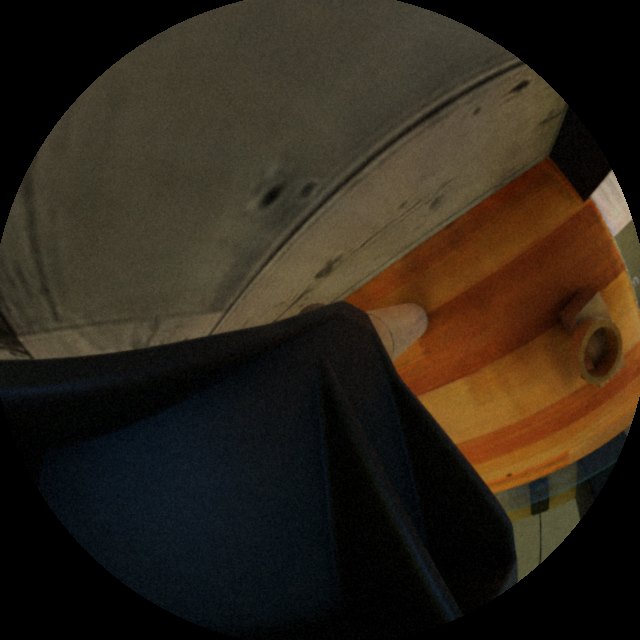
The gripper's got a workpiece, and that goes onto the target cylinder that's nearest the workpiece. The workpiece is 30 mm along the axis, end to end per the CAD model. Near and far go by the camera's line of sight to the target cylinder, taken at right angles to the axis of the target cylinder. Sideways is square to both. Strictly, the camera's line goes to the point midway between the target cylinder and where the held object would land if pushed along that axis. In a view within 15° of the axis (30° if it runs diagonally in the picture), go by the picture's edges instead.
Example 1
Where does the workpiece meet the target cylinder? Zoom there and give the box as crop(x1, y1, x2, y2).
crop(330, 280, 450, 400)
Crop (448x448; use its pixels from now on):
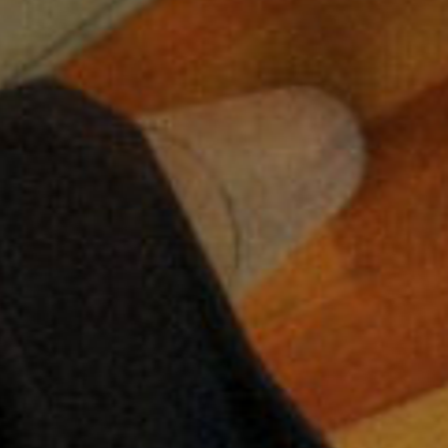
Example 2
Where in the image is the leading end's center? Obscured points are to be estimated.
[123, 255]
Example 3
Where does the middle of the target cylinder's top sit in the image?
[125, 242]
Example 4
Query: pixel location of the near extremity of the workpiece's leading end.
[226, 201]
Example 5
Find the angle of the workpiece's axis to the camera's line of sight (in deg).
36°
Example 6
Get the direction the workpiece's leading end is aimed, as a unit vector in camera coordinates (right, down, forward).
[0.72, 0.13, 0.68]
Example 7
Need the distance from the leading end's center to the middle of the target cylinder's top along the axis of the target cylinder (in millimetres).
7.5 mm
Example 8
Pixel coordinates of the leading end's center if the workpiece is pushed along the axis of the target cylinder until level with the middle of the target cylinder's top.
[149, 241]
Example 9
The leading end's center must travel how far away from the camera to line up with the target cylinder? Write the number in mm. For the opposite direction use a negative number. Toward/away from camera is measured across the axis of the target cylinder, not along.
3.1
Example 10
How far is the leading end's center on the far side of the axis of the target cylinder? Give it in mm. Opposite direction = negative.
-3.1
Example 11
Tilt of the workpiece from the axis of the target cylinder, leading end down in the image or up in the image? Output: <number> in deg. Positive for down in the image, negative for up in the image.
17
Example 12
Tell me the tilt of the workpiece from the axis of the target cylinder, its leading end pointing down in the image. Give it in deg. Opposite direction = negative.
17
